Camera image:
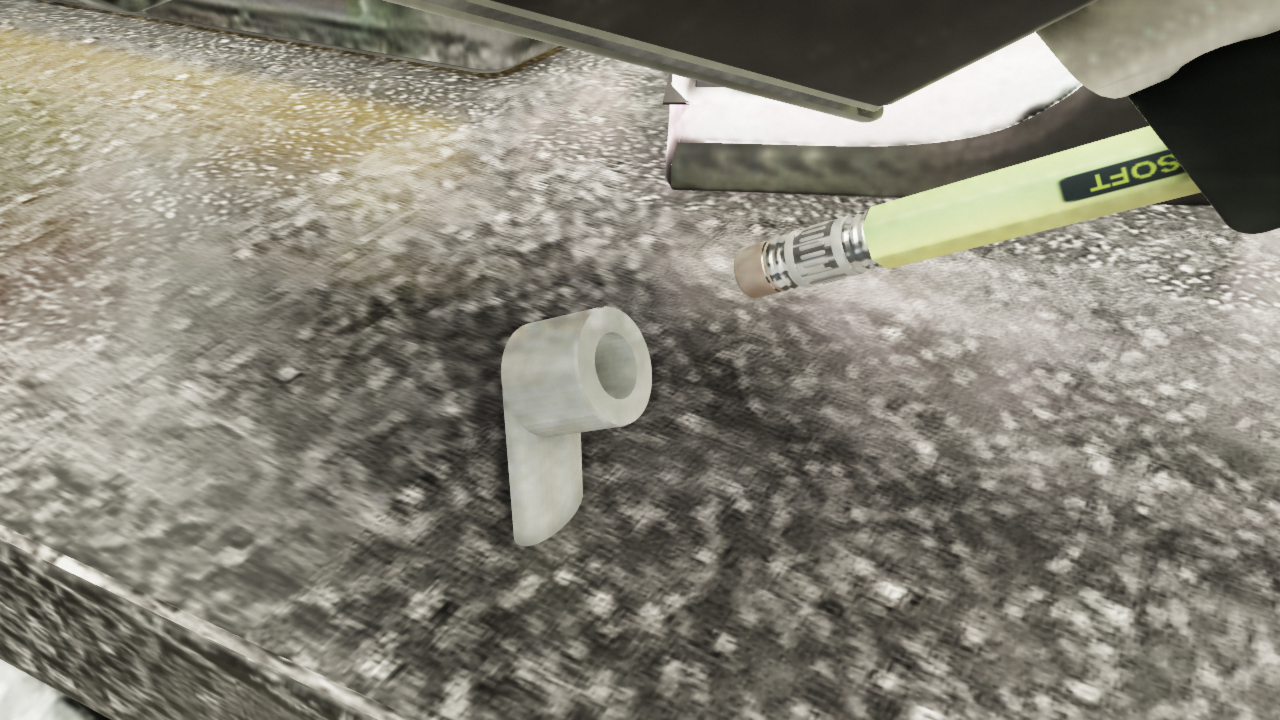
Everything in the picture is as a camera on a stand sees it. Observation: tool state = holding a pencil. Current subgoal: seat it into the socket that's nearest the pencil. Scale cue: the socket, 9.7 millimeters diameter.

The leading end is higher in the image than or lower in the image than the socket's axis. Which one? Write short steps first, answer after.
Leading end at (747, 273), socket at (616, 365)
Gap along the axis ≈ 23.9 mm
Pushed straight in, it lands at (605, 306)
Its miss has a component of 60.5 px toward the top of the picture
Scale that way ≈ 6.98 px/mm
Offset = 60.5 / 6.98 = 8.7 mm
So: higher

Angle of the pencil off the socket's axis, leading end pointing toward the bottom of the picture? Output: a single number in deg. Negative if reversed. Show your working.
Leading end at (747, 273)
30 mm back along its center line: (962, 215)
If it were straight, that would be at (972, 221)
The difference has a component of 6.7 px toward the top of the picture
At about 8.86 px/mm, that's 6.7 / 8.86 = 0.8 mm
Its back end leans asin(0.8 / 30) = 2° that way, so its leading end points toward the bottom of the picture
So: 2

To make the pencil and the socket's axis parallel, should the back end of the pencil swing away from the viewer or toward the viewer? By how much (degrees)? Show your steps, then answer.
Leading end at (747, 273)
30 mm back along its center line: (962, 215)
If it were straight, that would be at (972, 221)
The difference has a component of 7.4 px toward the viewer
At about 2.87 px/mm, that's 7.4 / 2.87 = 2.6 mm
Its back end leans asin(2.6 / 30) = 5° that way, so its leading end points away from the viewer
So: away, 5 degrees
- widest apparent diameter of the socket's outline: 68 px
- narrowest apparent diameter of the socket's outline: 41 px
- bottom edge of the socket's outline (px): (623, 399)
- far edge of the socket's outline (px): (635, 360)
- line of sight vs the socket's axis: 53 degrees
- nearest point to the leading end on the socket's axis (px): (760, 338)
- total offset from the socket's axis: 8.7 mm
